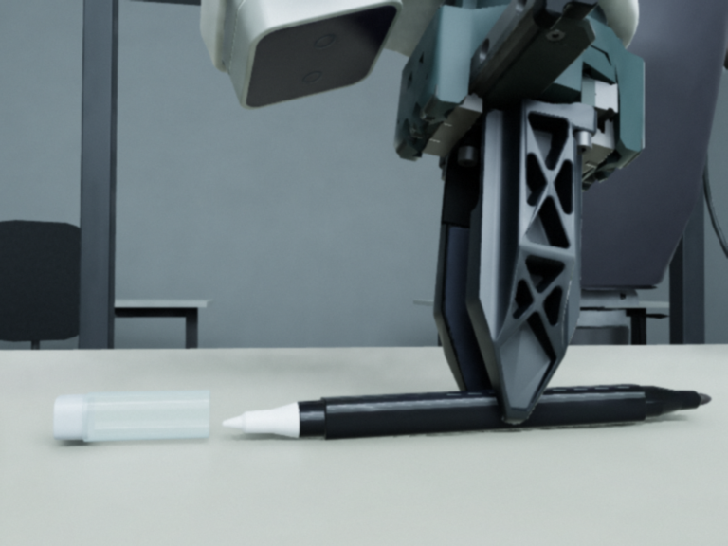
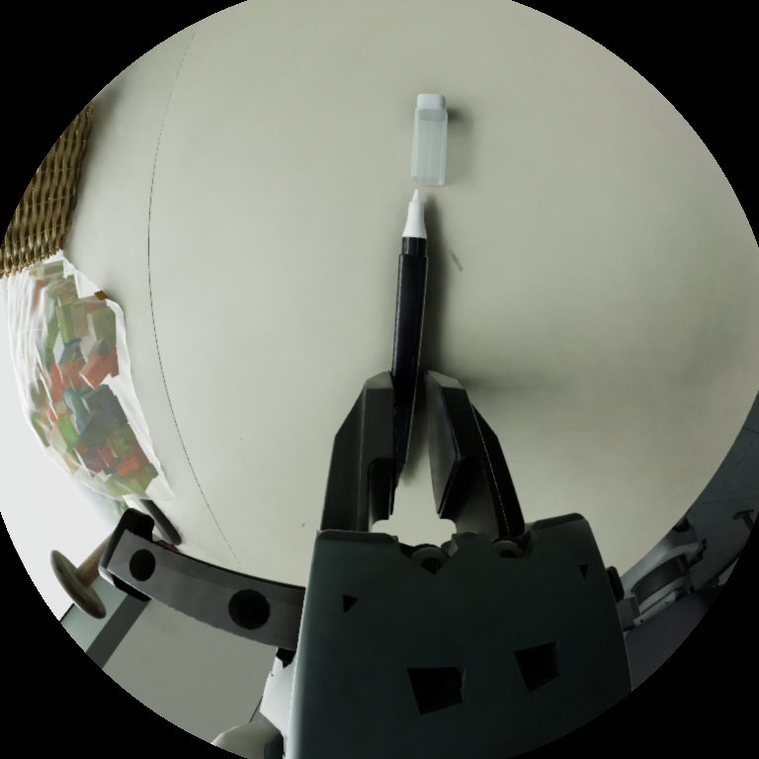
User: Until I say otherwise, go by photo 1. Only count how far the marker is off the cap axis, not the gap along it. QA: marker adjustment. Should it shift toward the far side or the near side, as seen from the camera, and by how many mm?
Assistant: Far side, 3.1 mm
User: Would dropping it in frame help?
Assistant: No
